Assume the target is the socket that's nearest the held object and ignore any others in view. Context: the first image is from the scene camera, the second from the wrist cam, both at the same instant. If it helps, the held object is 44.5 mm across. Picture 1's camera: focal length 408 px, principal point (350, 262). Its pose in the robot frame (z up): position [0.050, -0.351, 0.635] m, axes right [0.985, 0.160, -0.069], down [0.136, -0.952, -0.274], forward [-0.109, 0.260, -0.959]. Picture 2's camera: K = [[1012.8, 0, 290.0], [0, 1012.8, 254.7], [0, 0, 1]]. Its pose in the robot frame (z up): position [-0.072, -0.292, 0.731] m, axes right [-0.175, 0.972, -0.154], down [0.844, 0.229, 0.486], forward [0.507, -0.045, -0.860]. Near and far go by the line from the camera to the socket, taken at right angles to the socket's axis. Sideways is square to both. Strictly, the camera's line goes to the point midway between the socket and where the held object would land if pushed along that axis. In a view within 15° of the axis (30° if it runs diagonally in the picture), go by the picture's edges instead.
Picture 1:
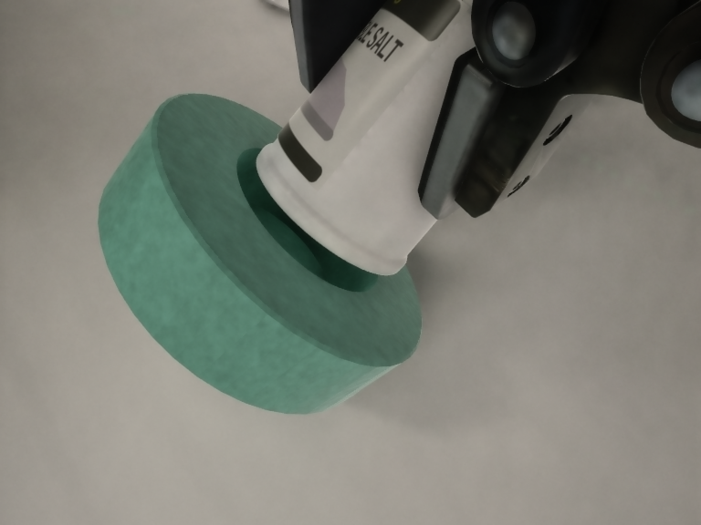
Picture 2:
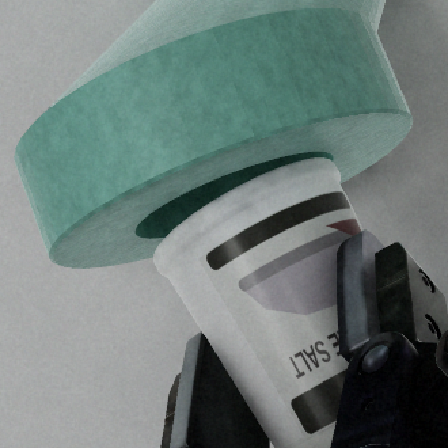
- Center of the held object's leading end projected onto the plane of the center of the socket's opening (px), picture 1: (323, 220)
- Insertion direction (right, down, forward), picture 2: [-0.36, -0.92, 0.13]

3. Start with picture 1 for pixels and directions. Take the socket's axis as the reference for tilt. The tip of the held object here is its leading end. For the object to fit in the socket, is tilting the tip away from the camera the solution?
Yes

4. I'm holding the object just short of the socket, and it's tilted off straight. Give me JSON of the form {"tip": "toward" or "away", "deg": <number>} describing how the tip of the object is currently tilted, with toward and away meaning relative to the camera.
{"tip": "toward", "deg": 4.7}
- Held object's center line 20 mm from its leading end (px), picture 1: (383, 152)
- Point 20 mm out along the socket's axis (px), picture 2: (269, 284)
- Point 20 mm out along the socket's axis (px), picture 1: (373, 161)
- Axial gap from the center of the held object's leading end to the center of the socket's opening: 2.4 mm
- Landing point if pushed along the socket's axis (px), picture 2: (238, 199)
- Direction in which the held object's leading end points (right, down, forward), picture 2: [-0.48, -0.87, 0.14]
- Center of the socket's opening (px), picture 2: (235, 197)
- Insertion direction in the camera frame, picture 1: [-0.70, 0.59, 0.40]
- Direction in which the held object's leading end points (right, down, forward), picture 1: [-0.64, 0.69, 0.34]
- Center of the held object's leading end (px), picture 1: (329, 214)
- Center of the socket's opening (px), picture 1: (315, 217)

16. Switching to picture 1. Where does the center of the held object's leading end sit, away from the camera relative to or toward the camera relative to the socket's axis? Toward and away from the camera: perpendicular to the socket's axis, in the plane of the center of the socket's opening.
Away

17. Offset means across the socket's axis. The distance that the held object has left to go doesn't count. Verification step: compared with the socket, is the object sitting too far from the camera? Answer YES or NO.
YES
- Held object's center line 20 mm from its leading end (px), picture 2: (287, 290)

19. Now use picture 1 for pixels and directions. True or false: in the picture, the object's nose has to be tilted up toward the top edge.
True

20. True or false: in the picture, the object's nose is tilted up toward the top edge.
False
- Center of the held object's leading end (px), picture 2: (242, 209)
